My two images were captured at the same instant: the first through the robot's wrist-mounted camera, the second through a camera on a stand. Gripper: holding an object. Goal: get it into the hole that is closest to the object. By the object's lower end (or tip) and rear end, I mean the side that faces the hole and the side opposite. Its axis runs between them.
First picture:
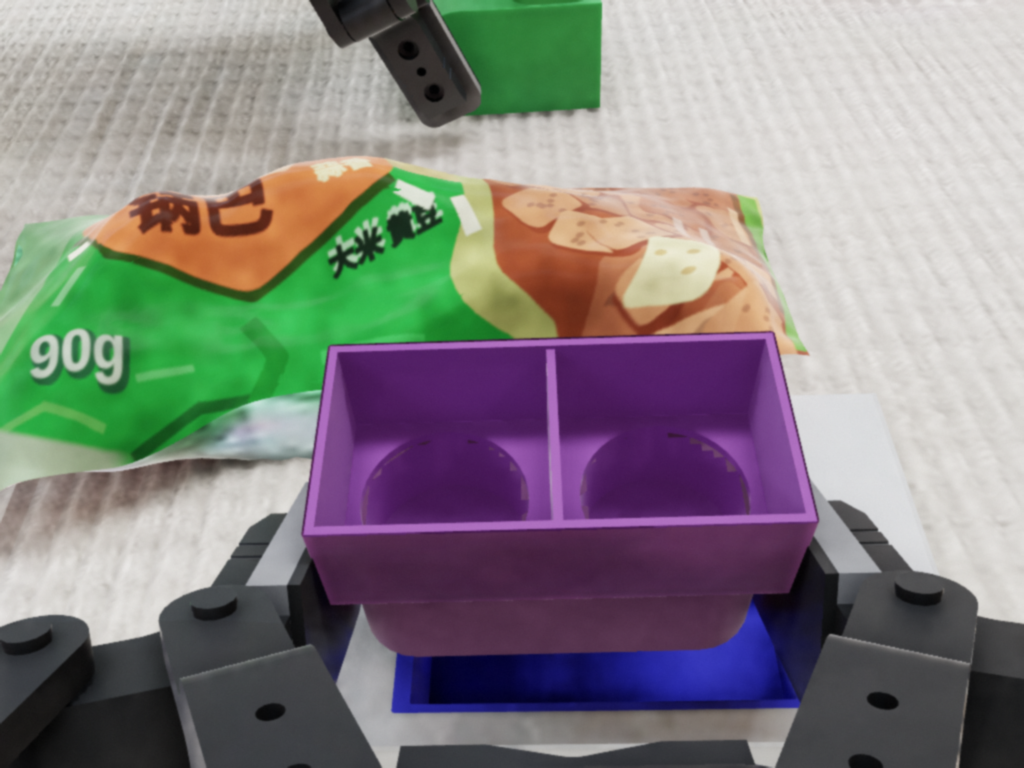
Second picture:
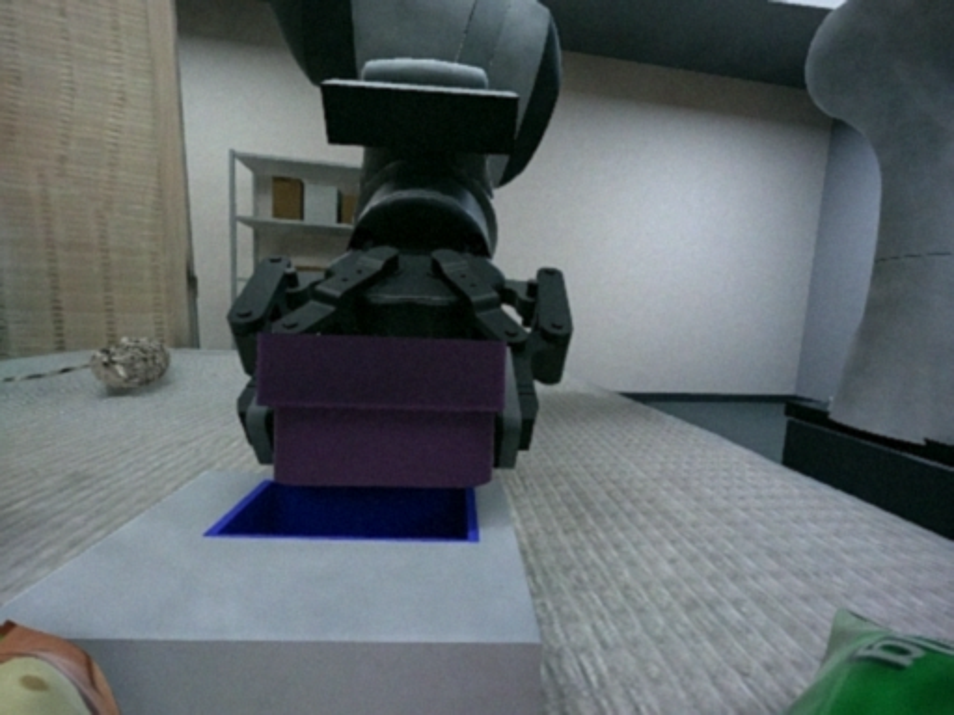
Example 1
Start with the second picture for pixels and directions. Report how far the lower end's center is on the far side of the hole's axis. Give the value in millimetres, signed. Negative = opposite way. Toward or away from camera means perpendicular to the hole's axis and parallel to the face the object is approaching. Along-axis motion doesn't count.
-2
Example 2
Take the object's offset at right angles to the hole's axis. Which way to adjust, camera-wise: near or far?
Far.
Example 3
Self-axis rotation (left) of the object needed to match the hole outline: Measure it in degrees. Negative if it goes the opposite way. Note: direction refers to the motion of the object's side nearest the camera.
1
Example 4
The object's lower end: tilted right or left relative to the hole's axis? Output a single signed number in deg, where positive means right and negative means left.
0
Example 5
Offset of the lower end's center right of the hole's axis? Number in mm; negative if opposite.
8
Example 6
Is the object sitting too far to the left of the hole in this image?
No
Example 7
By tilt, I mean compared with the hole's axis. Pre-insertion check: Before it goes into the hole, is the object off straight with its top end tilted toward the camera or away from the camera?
Its top end is tilted 6° away from the camera.
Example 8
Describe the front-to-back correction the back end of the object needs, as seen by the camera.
Leaning toward the camera
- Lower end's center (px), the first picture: (554, 571)
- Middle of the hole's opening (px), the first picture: (606, 611)
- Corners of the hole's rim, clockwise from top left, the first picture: (424, 535), (780, 528), (818, 699), (409, 704)
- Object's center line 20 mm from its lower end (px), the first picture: (554, 504)
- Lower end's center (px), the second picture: (388, 471)
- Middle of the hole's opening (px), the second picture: (358, 507)
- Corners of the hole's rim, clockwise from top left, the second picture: (215, 534), (271, 481), (465, 486), (468, 539)
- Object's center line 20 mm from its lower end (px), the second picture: (390, 403)
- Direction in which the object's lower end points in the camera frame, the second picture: [-0.03, 1.00, 0.02]
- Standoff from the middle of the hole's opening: 11 mm
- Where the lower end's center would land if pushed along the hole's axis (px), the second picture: (387, 508)
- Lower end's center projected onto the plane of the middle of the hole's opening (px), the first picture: (555, 609)
